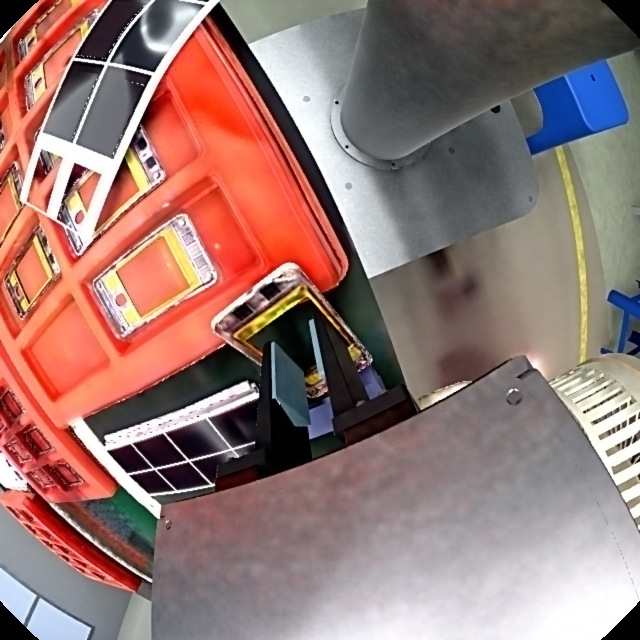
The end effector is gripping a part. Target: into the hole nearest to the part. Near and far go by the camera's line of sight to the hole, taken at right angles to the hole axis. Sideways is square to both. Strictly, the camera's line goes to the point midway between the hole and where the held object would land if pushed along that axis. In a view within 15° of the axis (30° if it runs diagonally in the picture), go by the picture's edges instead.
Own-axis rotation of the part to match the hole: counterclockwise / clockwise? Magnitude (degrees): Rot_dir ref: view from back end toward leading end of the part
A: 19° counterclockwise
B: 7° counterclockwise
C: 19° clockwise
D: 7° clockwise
D
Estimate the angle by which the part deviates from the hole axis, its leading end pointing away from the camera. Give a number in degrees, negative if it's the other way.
2
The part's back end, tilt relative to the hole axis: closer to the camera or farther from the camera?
closer
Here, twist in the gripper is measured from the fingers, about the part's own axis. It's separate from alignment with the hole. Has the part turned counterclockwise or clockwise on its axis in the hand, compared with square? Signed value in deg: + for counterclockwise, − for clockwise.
6
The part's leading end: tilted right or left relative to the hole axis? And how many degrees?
6° right
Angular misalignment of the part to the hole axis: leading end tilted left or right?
right
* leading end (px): (342, 378)
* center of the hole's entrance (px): (319, 395)
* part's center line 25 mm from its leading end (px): (324, 363)
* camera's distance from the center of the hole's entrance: 20.8 cm
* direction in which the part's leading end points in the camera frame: [0.48, 0.52, 0.70]
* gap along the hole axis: 10.0 mm
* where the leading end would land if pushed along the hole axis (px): (347, 385)
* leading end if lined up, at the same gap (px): (313, 388)
